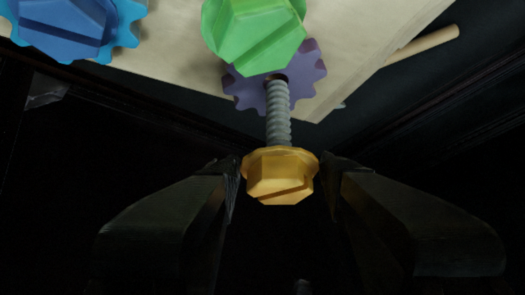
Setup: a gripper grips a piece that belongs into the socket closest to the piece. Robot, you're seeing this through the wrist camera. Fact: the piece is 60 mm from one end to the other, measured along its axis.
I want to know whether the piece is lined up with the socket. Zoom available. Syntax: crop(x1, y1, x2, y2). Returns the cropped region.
crop(210, 50, 320, 160)
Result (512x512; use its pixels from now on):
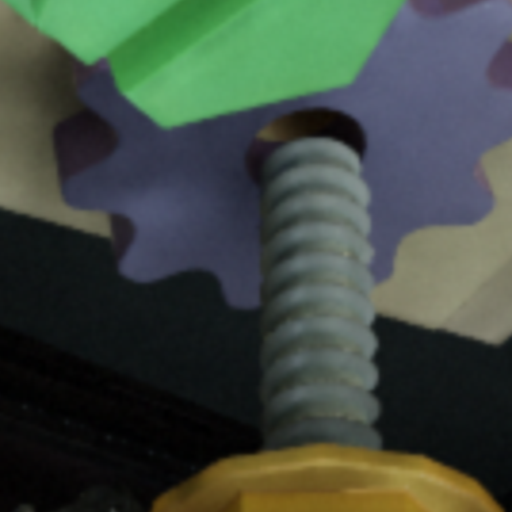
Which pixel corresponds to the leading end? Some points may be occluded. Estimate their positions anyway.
(310, 168)
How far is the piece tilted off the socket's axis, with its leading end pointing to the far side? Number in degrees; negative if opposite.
3
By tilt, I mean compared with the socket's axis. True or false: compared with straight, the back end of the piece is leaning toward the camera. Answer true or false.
true
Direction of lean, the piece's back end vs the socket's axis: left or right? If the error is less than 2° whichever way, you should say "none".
left
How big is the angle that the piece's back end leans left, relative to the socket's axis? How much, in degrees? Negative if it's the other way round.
10
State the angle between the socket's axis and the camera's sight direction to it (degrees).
48°
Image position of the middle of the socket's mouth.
(306, 154)
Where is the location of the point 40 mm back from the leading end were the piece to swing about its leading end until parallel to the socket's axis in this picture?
(396, 475)
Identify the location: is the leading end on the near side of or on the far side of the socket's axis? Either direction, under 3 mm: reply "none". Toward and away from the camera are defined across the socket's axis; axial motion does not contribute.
none
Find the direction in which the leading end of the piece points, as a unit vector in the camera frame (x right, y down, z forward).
[0.01, -0.84, 0.55]
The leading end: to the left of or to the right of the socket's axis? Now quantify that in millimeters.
right, 0.1 mm
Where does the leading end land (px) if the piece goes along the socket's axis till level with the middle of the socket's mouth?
(307, 156)
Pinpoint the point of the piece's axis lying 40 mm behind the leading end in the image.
(317, 478)
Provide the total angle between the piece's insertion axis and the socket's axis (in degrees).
11°
